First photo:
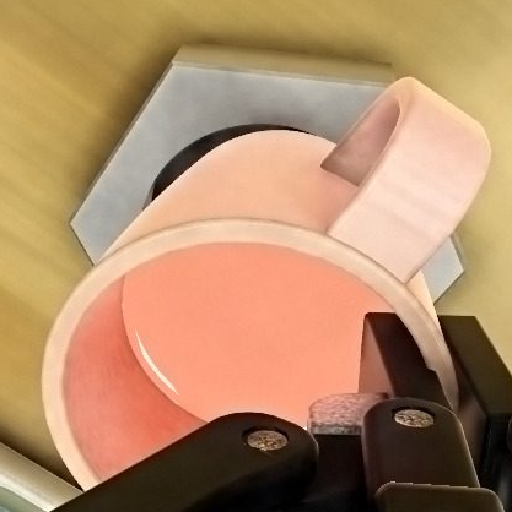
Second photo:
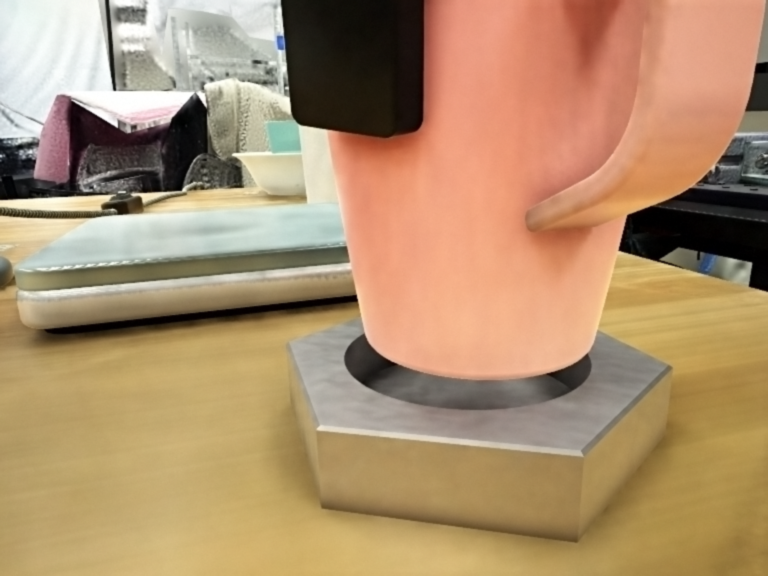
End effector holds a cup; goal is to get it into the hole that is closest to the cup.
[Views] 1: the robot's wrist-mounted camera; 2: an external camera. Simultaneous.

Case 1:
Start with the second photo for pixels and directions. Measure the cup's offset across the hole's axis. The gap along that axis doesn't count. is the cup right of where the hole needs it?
yes
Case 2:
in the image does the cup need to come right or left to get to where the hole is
left
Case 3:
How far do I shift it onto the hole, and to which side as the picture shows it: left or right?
2.5 mm to the left
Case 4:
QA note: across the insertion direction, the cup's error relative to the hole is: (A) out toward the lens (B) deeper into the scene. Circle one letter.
A
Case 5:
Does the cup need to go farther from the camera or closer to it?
Farther from the camera, by 6.4 mm.
